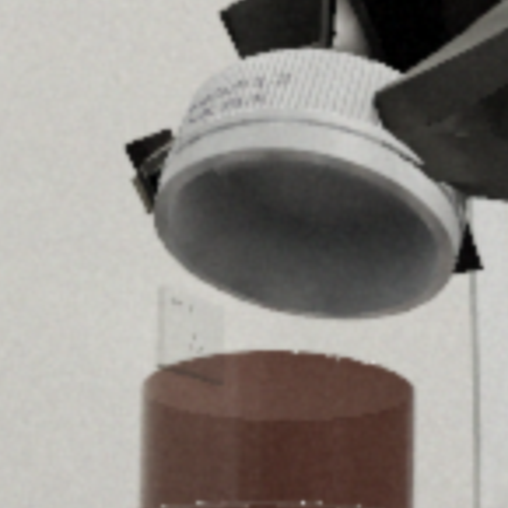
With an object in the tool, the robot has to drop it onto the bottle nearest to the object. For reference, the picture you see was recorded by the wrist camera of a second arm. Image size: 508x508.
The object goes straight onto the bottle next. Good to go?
Not yet. Swing the object's top 10.3° left and 10.8° closer to the camera, pivoting on its bottom. Shift the object 1.9 mm left and 5.5 mm closer to the camera. Then slide it straight on.
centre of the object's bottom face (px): (301, 244)
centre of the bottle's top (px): (278, 389)
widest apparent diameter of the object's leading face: 308 px
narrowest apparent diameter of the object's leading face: 164 px
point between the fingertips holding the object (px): (287, 187)
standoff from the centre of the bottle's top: 17.6 mm
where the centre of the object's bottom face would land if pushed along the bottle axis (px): (299, 404)
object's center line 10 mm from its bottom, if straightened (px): (302, 162)
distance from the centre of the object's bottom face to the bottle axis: 5.9 mm
